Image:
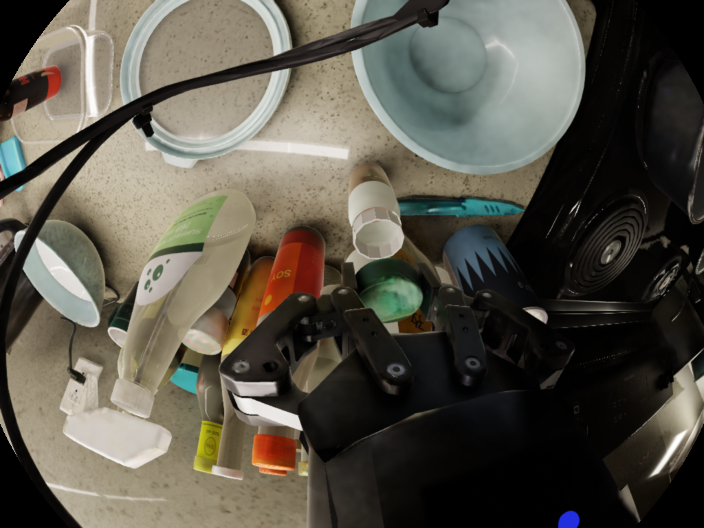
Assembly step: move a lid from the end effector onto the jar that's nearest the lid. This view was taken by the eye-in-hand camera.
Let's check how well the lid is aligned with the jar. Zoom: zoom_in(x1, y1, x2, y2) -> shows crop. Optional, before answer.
zoom_in(320, 200, 460, 340)
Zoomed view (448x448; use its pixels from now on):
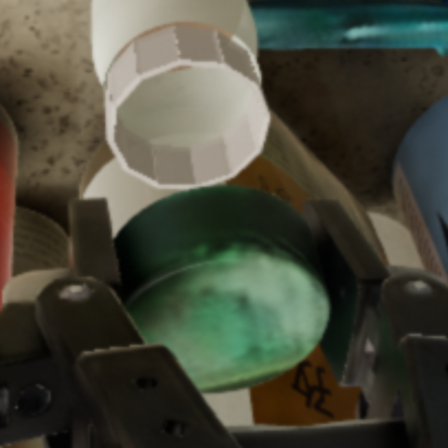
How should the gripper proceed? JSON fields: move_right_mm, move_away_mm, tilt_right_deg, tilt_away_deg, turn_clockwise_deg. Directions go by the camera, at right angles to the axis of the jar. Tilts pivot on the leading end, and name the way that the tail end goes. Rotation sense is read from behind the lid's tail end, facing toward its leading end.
{"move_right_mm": 0.3, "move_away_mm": -6.9, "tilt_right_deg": -1, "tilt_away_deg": -1, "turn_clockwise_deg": 0}
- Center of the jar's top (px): [188, 129]
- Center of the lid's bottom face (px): [209, 263]
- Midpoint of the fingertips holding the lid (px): [201, 240]
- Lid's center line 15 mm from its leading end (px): [220, 323]
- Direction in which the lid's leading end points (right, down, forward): [-0.04, -0.68, 0.73]
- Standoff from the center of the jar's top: 34.2 mm
